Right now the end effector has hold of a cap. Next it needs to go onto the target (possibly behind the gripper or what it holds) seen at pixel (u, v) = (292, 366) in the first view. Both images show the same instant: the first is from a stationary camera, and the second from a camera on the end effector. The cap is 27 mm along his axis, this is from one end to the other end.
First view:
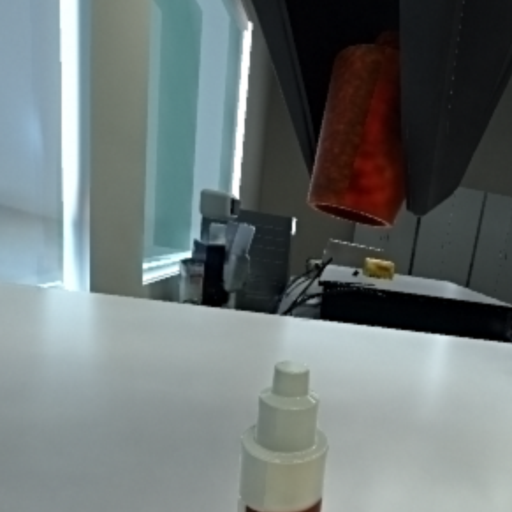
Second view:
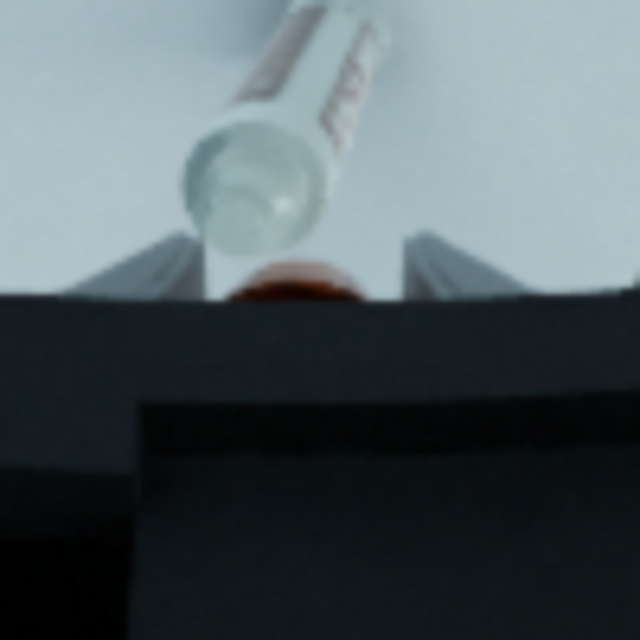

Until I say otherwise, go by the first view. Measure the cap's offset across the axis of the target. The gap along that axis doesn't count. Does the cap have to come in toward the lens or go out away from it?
out
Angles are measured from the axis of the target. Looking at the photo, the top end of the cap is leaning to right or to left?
right
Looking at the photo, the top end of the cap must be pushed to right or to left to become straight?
left
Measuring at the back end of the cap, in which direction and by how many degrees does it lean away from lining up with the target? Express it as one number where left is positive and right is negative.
-6°
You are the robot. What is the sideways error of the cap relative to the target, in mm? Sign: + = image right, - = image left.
+7.0 mm
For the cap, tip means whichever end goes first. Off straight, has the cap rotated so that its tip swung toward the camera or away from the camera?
Toward the camera
